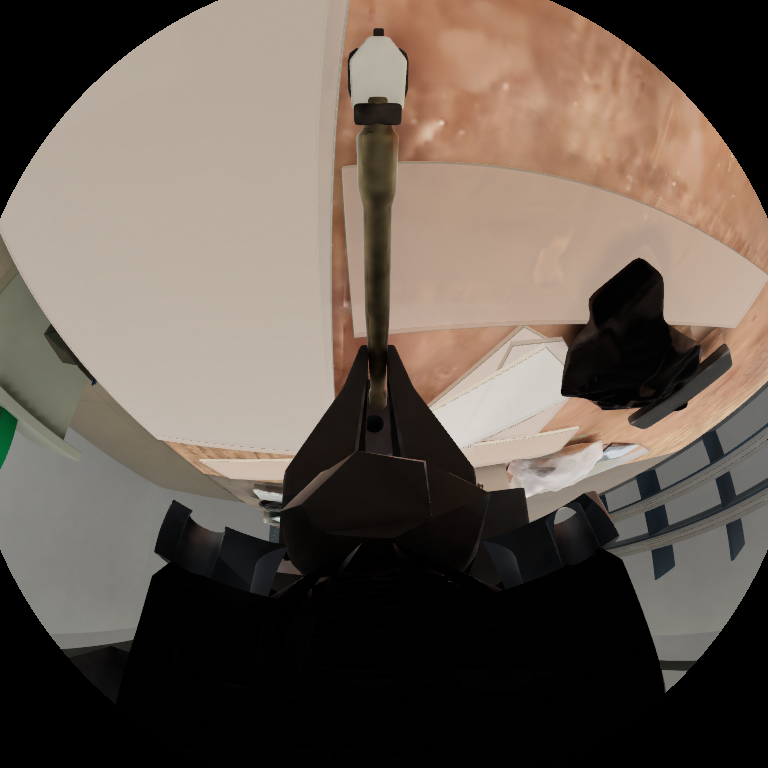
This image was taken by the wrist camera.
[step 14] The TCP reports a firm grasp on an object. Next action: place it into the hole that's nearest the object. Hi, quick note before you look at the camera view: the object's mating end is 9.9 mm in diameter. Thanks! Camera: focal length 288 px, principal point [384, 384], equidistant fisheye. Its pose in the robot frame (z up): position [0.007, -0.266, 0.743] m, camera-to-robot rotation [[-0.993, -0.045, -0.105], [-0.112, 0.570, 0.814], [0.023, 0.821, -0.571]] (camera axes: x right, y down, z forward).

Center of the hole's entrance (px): [374, 423]
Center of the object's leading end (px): [377, 403]
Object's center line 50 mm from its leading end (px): [377, 338]
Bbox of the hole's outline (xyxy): [364, 415, 383, 432]
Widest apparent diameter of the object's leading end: 18 px
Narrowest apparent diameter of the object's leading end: 14 px
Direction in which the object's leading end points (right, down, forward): [-0.01, 0.62, 0.78]
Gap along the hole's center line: 20 mm
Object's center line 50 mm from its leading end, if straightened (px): [379, 343]
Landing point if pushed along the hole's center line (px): [377, 420]
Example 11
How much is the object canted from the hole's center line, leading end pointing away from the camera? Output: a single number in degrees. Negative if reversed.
-4
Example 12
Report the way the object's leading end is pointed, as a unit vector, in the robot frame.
[-0.10, 0.99, 0.06]
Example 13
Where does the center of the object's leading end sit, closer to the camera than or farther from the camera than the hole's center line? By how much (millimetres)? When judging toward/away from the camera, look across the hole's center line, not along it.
Farther, 3 mm
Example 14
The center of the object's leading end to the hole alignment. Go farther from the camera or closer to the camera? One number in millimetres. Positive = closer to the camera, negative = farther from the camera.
+3
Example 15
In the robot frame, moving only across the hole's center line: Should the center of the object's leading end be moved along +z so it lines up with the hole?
Yes
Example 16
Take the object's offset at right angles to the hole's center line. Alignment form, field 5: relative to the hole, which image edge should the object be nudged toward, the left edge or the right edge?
Left edge
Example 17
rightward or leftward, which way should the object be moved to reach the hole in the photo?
leftward
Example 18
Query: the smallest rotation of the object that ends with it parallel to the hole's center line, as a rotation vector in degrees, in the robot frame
[-4, 0, -1]
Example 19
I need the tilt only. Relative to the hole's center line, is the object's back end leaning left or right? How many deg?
Left, 1°
